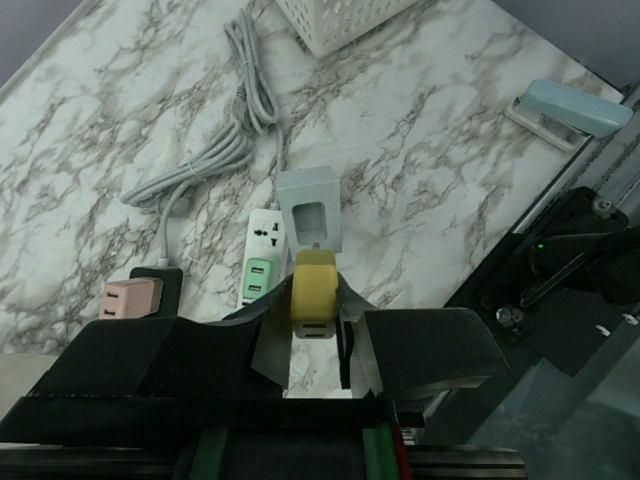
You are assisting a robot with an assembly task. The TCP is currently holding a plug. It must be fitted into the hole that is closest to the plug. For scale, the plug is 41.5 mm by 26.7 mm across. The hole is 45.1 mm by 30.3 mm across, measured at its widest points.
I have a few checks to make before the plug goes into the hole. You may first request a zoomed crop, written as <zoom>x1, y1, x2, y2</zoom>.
<zoom>240, 160, 430, 350</zoom>
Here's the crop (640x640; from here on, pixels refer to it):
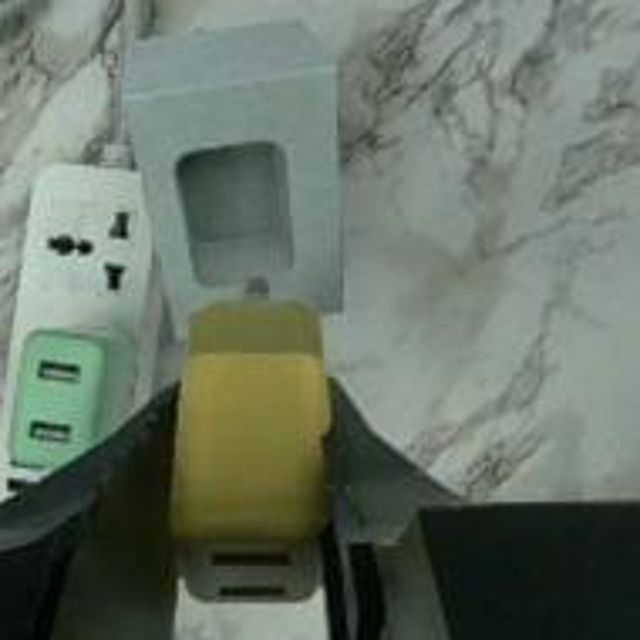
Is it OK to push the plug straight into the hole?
No. Swing the plug's rear end 10° right and 12° towards the camera, pivoting on its leading end. Twist it 6° counterclockwise, as seen from its rear end. Then push it straight in.
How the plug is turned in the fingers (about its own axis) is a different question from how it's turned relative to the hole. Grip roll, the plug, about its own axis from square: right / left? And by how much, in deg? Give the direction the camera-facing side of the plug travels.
right, 6°
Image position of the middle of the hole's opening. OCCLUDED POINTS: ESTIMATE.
(237, 219)
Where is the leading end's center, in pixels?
(255, 295)
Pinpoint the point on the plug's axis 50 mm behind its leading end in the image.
(253, 506)
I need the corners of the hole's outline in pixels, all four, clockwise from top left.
(169, 153), (284, 136), (296, 275), (196, 291)
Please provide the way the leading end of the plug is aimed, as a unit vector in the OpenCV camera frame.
[-0.01, -0.75, 0.66]
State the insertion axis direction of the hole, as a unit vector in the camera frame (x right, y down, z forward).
[-0.15, -0.57, 0.81]
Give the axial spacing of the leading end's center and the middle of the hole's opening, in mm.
36 mm
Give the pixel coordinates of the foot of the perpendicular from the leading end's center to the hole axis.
(255, 295)
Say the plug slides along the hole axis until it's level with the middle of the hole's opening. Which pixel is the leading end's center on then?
(237, 219)
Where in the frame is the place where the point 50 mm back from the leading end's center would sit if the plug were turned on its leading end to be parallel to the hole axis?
(294, 469)
